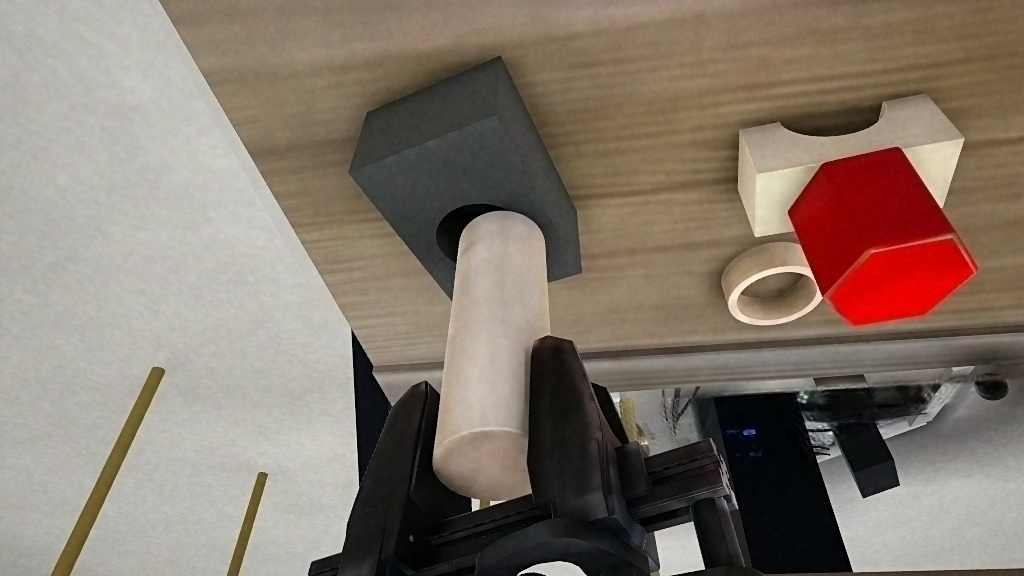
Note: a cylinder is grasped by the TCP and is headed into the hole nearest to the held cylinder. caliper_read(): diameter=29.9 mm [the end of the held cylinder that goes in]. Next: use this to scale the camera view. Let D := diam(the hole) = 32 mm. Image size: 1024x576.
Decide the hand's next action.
Swing the cylinder's rear end 8.4° to the far side, pivoting on its leading end. Move the cylinder 0.72 cm left. Then push it straight in.
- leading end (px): (502, 245)
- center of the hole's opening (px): (481, 238)
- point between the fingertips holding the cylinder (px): (499, 383)
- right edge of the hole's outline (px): (527, 240)
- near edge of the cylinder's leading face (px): (504, 209)
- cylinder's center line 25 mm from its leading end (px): (500, 292)
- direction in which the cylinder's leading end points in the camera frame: [0.02, -0.64, 0.77]
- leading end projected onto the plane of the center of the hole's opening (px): (502, 239)
